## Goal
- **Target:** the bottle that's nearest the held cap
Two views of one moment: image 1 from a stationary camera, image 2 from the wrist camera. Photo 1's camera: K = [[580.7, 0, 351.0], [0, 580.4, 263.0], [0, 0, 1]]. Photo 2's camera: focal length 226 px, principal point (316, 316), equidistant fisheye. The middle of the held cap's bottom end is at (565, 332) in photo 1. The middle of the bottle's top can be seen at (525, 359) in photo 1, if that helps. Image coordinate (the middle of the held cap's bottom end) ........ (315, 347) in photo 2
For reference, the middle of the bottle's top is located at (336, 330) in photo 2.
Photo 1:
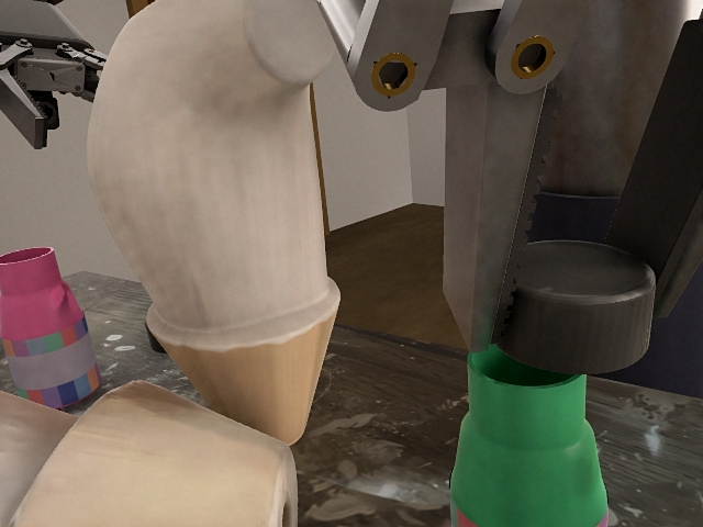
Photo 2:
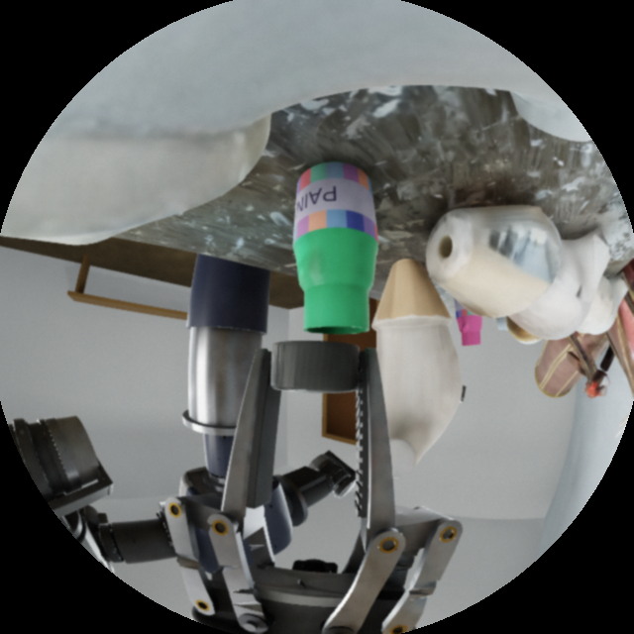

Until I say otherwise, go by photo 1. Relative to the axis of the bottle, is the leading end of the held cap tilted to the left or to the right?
left
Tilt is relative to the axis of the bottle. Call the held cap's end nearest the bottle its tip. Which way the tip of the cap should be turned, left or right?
It should be turned to the right.
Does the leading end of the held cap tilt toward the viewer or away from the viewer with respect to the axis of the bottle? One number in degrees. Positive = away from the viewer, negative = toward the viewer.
4
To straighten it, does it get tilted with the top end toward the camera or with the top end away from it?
Top away
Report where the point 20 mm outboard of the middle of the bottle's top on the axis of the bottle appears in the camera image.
(524, 283)
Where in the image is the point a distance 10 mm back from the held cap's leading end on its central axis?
(567, 295)
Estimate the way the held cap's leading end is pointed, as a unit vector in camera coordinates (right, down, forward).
[0.08, 0.92, 0.38]
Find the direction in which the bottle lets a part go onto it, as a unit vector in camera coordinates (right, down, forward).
[0.10, 0.95, 0.31]
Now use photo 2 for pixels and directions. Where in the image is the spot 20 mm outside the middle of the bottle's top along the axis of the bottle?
(336, 377)
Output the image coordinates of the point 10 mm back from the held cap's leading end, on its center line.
(315, 371)
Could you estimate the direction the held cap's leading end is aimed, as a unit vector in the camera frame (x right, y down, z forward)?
[0.03, -0.97, 0.25]
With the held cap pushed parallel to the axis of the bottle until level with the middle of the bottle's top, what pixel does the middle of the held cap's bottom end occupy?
(315, 329)
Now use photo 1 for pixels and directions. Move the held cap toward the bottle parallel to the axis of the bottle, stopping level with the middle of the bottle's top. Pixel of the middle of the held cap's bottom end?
(564, 360)
